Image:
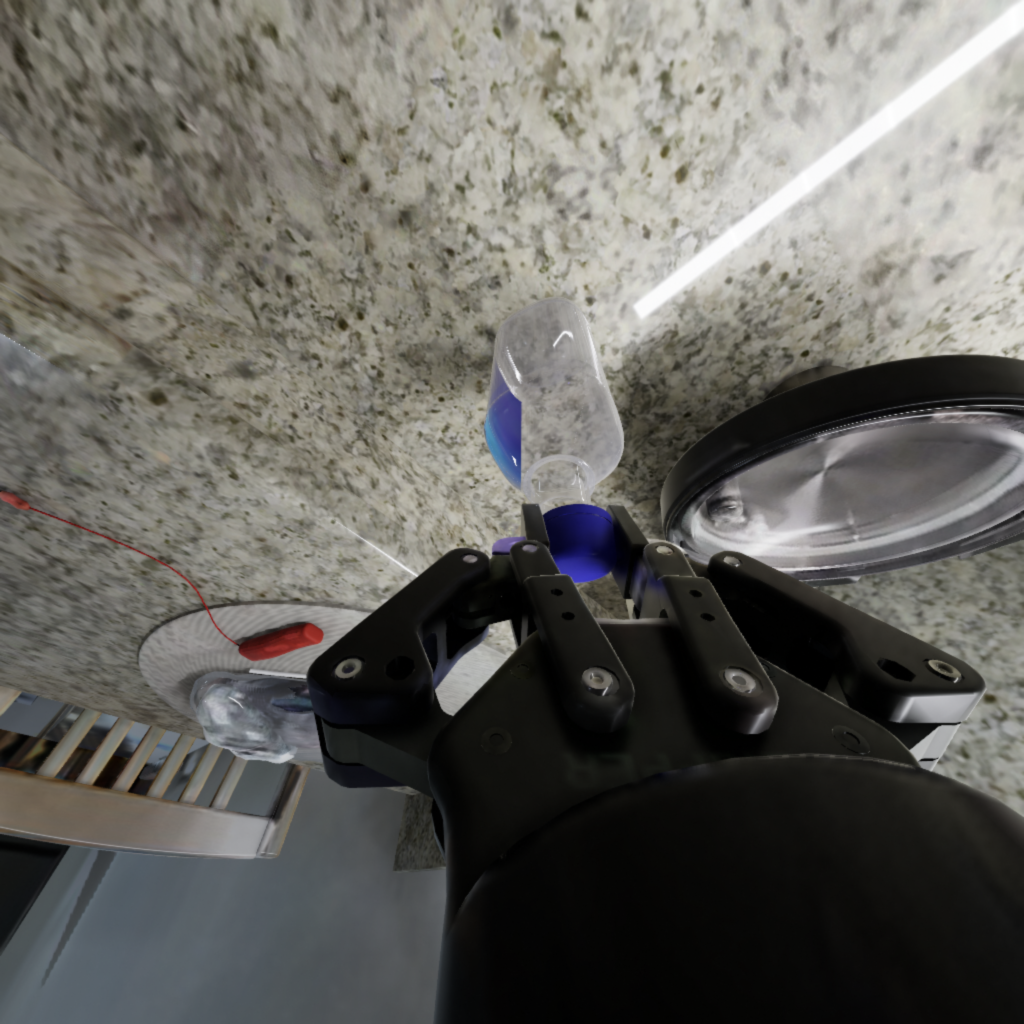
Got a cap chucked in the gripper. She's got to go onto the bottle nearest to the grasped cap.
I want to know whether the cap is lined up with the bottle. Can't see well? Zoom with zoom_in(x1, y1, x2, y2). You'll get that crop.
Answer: zoom_in(500, 450, 660, 610)
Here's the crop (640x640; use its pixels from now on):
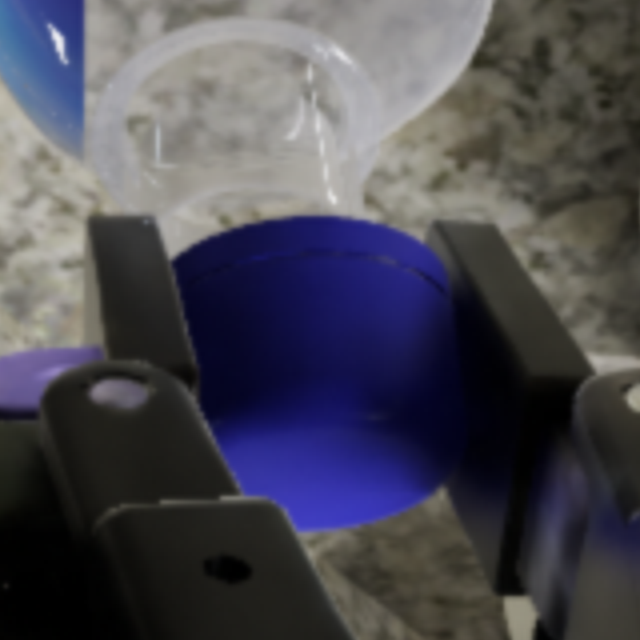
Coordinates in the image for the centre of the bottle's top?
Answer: [248, 268]
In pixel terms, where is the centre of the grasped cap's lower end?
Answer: [295, 298]
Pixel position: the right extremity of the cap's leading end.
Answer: [448, 284]
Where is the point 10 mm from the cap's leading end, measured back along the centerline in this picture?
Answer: [304, 387]
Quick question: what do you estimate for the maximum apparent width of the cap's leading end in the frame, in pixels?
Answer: 304 px
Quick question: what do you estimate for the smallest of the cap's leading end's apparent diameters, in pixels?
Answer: 155 px
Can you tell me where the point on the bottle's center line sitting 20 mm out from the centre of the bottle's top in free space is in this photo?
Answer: [262, 418]
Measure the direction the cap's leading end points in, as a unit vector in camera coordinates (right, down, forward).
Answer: [0.00, -0.84, 0.55]
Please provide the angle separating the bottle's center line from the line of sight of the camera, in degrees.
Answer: 44.3°
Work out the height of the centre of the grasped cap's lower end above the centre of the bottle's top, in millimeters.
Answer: 4.7 mm
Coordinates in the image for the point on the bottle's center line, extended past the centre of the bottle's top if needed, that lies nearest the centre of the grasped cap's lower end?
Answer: [251, 301]
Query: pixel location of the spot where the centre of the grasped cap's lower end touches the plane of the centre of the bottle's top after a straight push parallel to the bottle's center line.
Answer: [291, 265]
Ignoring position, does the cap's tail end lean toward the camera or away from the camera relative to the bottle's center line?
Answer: away
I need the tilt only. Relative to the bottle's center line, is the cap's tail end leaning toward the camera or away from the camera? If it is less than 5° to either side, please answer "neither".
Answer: away
